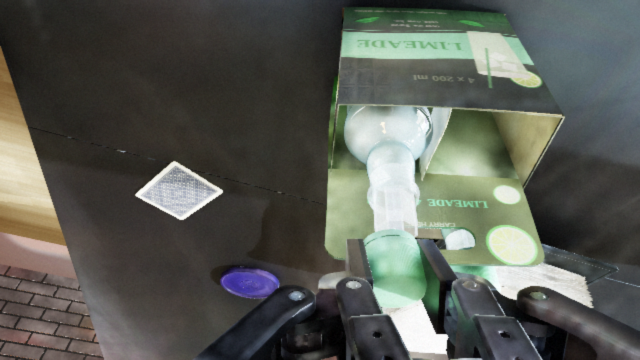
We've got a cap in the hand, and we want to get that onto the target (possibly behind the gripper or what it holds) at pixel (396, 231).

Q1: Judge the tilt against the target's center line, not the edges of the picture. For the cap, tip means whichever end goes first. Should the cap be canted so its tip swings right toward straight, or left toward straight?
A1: Right

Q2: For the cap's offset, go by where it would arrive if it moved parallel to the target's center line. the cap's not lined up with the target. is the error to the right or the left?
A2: to the left

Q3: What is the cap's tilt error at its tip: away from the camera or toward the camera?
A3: The tip is off by 6° away from the camera.

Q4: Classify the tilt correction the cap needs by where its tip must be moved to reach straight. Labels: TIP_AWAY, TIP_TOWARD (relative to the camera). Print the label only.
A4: TIP_TOWARD
